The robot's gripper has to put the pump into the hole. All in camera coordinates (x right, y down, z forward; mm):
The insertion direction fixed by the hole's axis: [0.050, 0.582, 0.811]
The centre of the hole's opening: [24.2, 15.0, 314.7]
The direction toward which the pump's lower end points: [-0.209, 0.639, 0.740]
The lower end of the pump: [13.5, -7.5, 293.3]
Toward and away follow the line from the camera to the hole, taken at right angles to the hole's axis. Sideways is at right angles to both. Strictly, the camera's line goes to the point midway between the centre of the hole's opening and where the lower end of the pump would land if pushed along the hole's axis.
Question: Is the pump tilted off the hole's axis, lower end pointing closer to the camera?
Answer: yes
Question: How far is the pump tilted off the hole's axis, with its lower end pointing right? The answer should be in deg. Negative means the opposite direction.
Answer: -14.7
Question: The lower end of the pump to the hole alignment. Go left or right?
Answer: right
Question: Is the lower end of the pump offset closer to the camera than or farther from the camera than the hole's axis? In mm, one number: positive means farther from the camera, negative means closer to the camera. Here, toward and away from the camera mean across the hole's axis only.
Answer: 5.5
